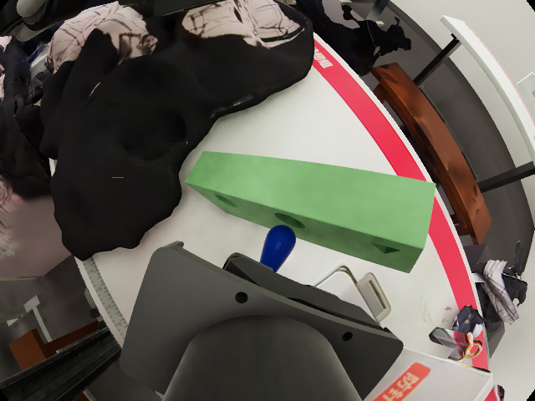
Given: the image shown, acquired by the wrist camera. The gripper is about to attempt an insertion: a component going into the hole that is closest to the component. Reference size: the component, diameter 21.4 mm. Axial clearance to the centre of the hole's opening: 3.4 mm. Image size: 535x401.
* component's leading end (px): (287, 225)
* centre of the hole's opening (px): (289, 220)
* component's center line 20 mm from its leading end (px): (275, 251)
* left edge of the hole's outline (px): (274, 213)
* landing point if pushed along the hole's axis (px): (289, 221)
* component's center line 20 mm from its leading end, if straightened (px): (275, 251)
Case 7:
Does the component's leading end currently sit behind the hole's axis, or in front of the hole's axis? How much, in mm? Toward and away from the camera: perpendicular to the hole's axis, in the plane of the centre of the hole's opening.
Unclear from this view: probably between 9.0 mm in front and 5.0 mm behind. A closer look or another angle would help.
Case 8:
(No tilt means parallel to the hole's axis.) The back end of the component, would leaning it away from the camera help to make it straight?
No
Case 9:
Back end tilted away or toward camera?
away
